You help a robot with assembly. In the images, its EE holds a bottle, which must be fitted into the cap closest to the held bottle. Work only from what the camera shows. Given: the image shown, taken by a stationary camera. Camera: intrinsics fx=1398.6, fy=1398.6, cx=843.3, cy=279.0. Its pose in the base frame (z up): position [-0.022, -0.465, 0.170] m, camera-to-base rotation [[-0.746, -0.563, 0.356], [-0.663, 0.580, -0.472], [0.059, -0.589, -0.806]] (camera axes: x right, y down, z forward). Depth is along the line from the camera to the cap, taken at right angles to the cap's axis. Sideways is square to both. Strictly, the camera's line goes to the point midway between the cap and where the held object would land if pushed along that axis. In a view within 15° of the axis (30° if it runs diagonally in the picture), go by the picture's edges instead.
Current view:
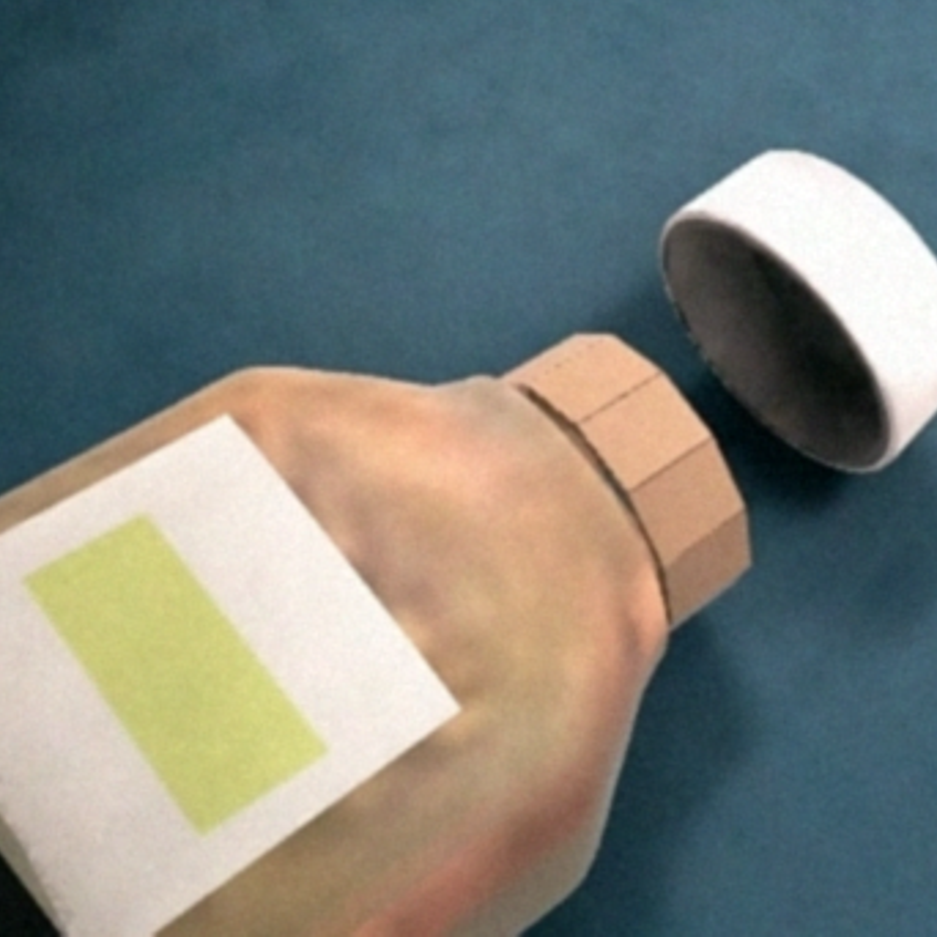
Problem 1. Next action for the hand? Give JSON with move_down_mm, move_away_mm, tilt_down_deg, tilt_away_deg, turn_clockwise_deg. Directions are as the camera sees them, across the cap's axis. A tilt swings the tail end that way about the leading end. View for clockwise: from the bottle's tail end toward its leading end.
{"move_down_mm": -0.8, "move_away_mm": -1.6, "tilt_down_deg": 8, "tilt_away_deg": 6, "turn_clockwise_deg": 0}
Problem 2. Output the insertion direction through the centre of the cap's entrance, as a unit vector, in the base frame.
[0.00, -1.00, 0.00]
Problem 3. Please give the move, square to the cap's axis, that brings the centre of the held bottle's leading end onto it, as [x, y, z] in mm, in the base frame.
[0.1, 0.0, 1.8]
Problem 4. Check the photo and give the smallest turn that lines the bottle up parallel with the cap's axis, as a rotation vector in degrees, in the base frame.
[-8, 0, 5]
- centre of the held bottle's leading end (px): (652, 461)
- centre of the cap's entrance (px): (771, 348)
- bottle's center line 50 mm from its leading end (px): (266, 715)
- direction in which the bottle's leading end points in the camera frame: [0.71, -0.44, 0.55]
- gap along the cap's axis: 21 mm
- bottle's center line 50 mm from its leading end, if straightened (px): (302, 769)
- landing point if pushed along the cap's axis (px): (771, 356)
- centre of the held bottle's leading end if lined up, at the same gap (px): (651, 453)
